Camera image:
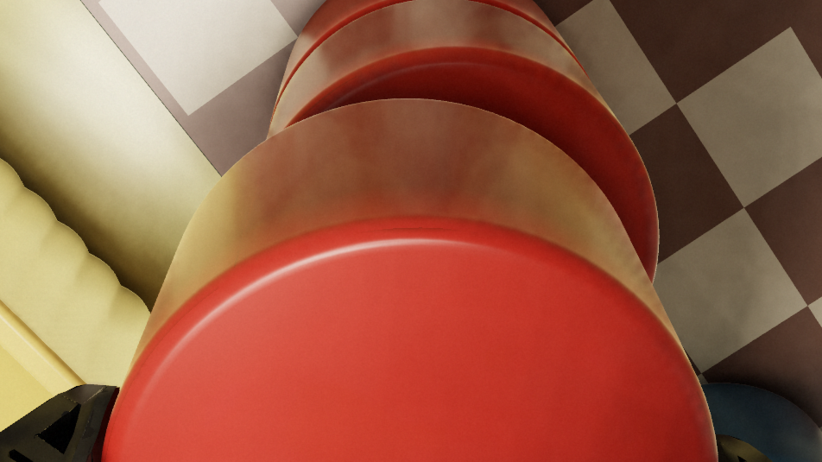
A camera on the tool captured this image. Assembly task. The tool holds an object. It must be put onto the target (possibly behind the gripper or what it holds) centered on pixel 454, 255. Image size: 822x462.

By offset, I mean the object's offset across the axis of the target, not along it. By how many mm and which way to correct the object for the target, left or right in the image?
7 mm right
